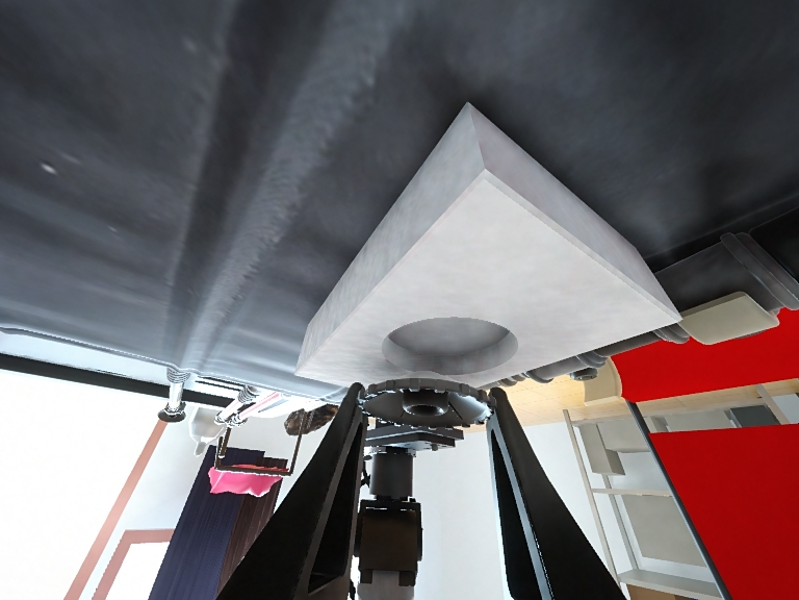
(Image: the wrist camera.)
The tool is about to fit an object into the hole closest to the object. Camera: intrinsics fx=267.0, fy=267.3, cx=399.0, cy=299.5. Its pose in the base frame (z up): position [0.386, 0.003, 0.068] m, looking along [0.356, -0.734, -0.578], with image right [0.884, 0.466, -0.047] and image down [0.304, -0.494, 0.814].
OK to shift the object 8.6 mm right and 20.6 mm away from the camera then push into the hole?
Not yet. That move goes the wrong way. Swing the object's tail end 2° away from the camera, pivoting on its leading end. Shift the object 8.6 mm right and 20.6 mm towards the camera. Then push it straight in.

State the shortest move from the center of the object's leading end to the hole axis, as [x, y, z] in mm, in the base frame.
[-4.7, 21.8, 0.0]

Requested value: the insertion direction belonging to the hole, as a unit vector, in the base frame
[0.00, 0.00, -1.00]

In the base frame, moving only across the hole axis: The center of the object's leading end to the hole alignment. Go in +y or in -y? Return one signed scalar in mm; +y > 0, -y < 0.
21.8

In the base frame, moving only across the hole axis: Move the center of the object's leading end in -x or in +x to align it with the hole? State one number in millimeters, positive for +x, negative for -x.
-4.7
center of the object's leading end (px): (425, 375)
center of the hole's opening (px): (447, 352)
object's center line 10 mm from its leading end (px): (425, 400)
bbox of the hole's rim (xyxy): [381, 317, 518, 375]
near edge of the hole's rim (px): (449, 317)
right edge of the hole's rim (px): (516, 351)
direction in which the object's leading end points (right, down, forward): [0.07, -0.79, 0.61]
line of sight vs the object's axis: 68°
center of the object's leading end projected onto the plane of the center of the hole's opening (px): (425, 372)
